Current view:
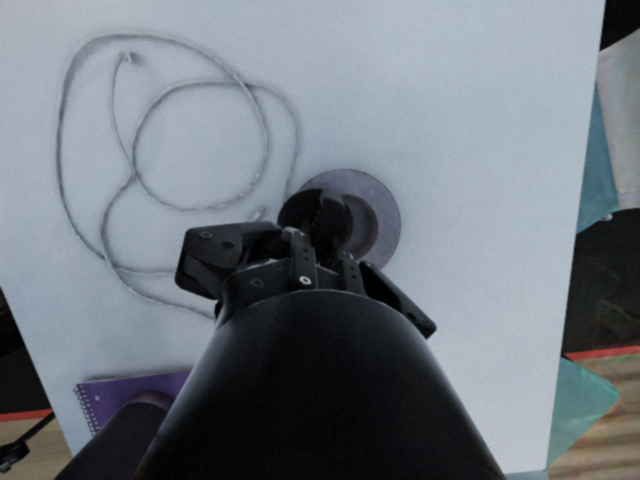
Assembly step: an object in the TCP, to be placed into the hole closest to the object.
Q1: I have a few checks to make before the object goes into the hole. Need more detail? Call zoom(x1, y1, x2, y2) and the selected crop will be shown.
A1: zoom(240, 90, 450, 300)
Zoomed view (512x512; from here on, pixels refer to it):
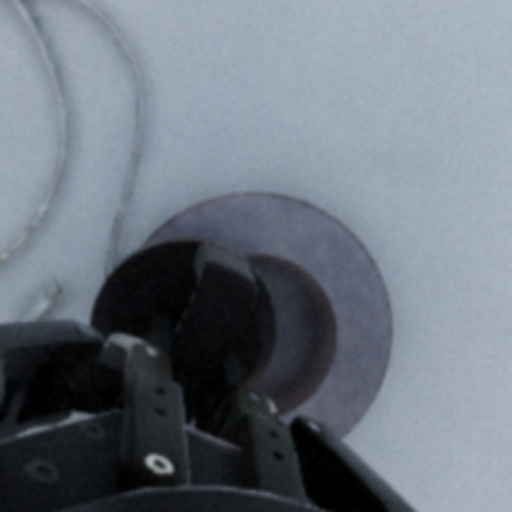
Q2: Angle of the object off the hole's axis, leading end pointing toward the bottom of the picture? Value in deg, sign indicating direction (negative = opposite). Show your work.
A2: Leading end at [183, 325]
50 mm back along its center line: [184, 370]
If it were straight, that would be at [182, 342]
The difference has a component of 28.8 px toward the bottom of the picture
At about 2.91 px/mm, that's 28.8 / 2.91 = 9.9 mm
Its back end leans asin(9.9 / 50) = 11° that way, so its leading end points toward the top of the picture
So: -11
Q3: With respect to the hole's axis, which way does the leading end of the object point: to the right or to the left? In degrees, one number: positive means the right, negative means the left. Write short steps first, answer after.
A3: Leading end at [183, 325]
50 mm back along its center line: [184, 370]
If it were straight, that would be at [182, 342]
The difference has a component of 1.1 px to the right
At about 2.95 px/mm, that's 1.1 / 2.95 = 0.4 mm
Its back end leans asin(0.4 / 50) = 0° that way
So: 0
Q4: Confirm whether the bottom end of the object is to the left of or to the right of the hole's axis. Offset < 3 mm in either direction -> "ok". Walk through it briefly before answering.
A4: Leading end at [183, 325], hole at [251, 340]
Gap along the axis ≈ 7.5 mm
Pushed straight in, it lands at [183, 323]
Its miss has a component of 68.0 px to the left
Scale that way ≈ 2.22 px/mm
Offset = 68.0 / 2.22 = 30.6 mm
So: left
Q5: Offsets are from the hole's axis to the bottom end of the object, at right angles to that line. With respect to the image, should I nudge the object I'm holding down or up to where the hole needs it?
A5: down
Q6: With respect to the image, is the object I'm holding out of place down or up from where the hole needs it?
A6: up
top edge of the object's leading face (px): [183, 234]
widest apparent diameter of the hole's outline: 174 px
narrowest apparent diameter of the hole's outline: 166 px
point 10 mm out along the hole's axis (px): [254, 344]
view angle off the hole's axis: 11°
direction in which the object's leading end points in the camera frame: [-0.03, -0.38, 0.92]
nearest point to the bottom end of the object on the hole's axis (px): [253, 343]
